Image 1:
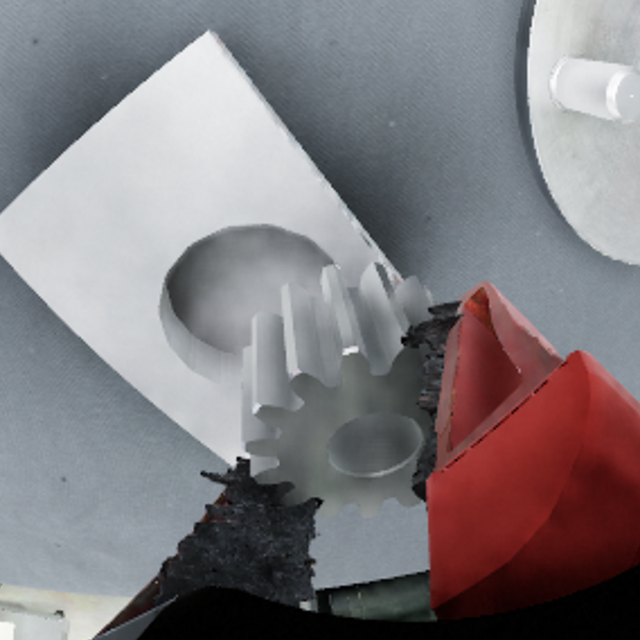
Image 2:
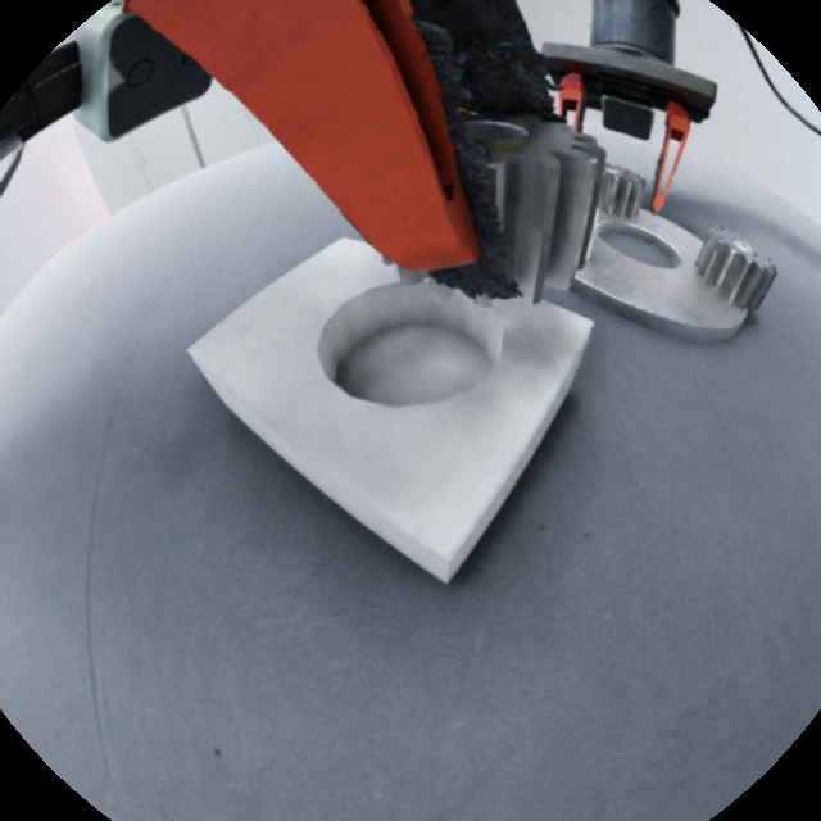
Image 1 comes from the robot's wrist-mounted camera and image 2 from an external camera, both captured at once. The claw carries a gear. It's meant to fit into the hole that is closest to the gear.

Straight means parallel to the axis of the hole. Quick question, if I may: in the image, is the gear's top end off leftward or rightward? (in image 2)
It is off 2° leftward.

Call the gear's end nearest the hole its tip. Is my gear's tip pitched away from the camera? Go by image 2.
Yes.

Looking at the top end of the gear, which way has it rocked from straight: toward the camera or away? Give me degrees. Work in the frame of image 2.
Toward the camera, 4°

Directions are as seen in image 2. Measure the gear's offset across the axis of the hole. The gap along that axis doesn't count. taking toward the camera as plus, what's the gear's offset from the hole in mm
-6.1 mm

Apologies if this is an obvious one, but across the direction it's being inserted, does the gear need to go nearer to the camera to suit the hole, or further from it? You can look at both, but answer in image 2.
nearer

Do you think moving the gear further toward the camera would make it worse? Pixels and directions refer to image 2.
No

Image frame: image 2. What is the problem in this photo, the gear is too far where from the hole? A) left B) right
B

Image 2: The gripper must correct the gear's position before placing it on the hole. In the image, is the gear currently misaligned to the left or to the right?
To the right
